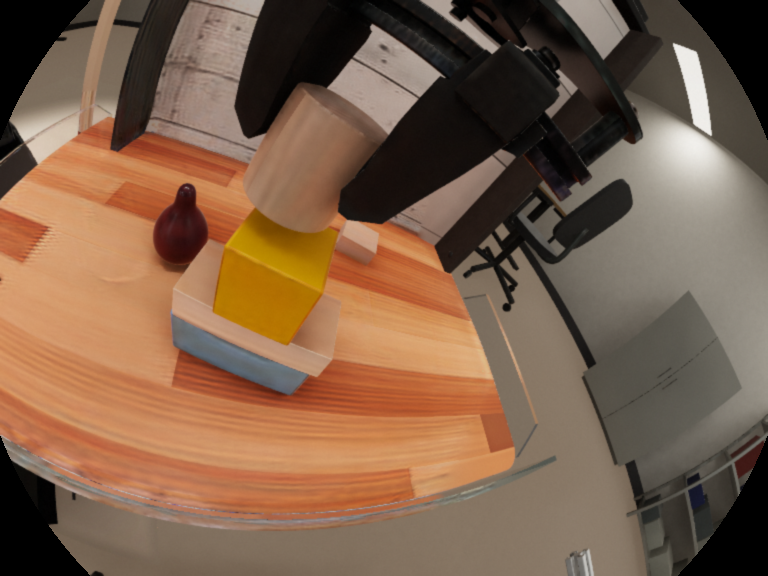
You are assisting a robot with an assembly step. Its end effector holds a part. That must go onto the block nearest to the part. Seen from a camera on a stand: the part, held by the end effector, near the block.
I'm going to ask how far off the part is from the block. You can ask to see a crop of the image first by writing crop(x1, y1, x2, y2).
crop(100, 60, 380, 340)
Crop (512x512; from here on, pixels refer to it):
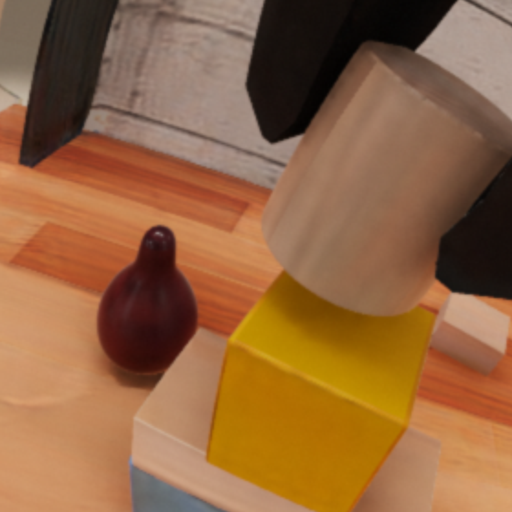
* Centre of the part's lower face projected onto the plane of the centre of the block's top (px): (329, 284)
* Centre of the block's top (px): (347, 323)
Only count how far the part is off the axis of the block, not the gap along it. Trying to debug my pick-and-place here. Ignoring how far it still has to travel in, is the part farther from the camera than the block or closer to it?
Farther
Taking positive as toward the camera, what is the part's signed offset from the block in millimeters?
-7.6 mm
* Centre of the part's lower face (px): (344, 251)
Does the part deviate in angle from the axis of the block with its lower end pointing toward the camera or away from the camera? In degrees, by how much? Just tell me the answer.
0°
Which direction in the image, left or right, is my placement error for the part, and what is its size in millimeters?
Left, 5.4 mm
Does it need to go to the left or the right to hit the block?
right
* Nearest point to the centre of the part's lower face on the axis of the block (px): (364, 289)
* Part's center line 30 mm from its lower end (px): (456, 93)
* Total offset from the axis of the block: 9.3 mm
